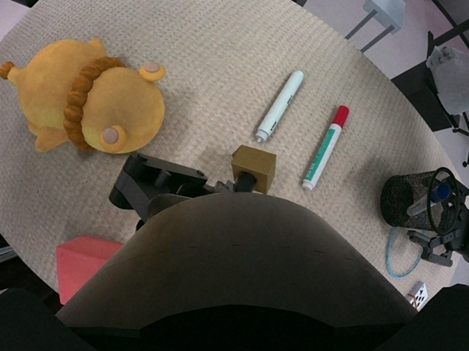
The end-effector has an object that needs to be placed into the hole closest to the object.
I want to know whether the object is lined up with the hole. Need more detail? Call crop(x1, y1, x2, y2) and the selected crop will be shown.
crop(200, 130, 300, 230)
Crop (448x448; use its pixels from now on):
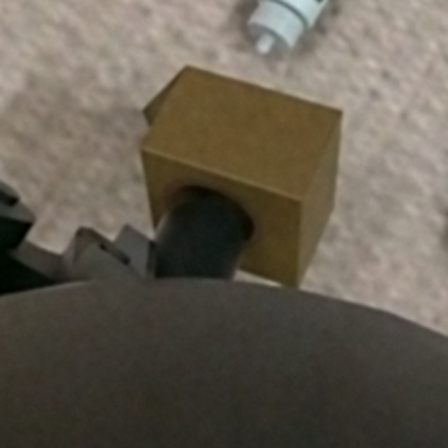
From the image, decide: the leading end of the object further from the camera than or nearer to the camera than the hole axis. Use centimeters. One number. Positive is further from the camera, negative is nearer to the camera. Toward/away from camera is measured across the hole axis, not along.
0.03
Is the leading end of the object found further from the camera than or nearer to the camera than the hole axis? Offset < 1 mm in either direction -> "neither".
neither
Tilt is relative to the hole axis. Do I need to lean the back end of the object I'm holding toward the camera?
No.
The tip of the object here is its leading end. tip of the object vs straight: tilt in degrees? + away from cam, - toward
+27°
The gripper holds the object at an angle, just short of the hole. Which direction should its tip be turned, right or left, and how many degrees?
Right, 3 degrees
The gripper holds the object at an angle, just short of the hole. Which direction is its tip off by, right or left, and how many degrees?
Left, 3 degrees
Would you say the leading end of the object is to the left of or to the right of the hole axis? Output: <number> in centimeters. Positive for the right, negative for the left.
0.01
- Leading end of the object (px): (202, 234)
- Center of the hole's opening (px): (212, 214)
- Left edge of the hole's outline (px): (171, 193)
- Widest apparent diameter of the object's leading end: 87 px
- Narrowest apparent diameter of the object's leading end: 71 px
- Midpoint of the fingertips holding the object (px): (160, 320)
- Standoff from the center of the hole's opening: 0.50 cm
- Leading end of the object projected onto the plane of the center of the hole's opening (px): (212, 215)
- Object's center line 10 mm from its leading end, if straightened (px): (182, 274)
